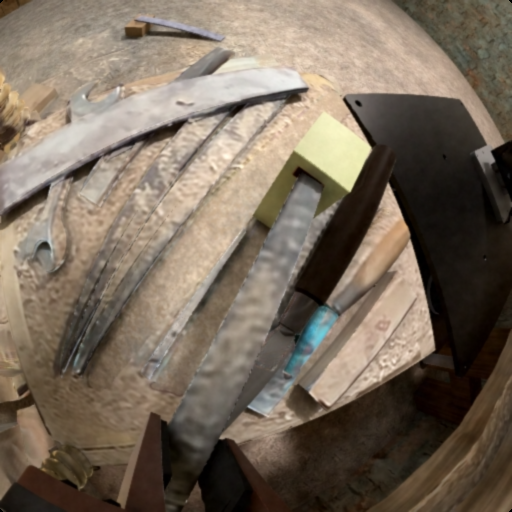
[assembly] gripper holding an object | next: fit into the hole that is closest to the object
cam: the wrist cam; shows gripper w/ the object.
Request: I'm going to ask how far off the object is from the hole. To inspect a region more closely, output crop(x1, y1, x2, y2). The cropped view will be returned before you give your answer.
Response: crop(230, 130, 370, 270)
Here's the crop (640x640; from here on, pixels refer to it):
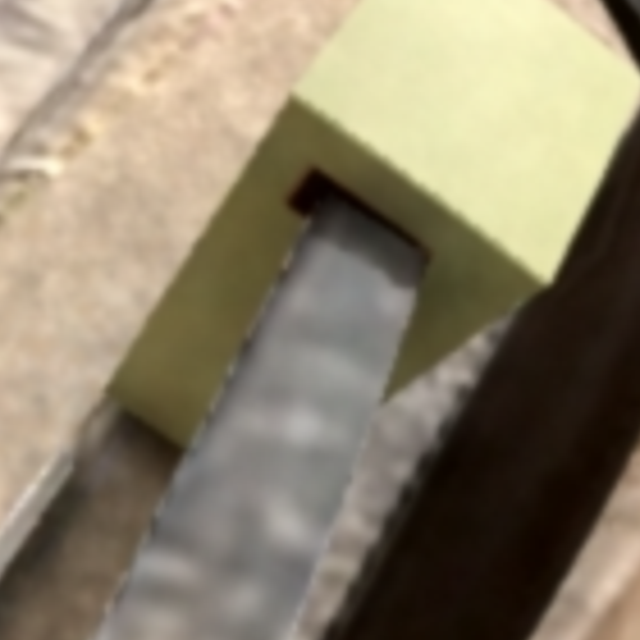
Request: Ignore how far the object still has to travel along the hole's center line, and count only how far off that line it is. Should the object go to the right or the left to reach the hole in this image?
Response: The left
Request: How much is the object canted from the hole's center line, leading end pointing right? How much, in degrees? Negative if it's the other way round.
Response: -7
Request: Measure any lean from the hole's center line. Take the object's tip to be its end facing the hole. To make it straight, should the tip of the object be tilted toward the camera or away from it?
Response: The tip should be tilted 3° toward the camera.
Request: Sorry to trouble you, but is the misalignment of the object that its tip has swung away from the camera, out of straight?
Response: Yes
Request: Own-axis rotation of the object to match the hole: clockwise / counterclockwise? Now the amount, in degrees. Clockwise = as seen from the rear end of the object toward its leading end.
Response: clockwise, 4°
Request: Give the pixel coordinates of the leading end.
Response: (367, 236)
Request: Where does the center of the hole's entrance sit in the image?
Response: (356, 226)
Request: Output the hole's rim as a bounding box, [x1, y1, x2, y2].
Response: [285, 166, 430, 284]
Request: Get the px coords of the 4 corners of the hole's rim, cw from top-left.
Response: (313, 166), (430, 251), (395, 284), (285, 204)
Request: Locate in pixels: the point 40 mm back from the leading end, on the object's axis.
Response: (235, 542)
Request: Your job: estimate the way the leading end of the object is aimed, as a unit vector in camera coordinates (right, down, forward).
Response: [0.41, -0.86, 0.31]
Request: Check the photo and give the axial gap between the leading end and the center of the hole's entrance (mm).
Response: 0.6 mm
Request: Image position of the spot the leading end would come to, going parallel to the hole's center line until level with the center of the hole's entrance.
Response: (369, 233)
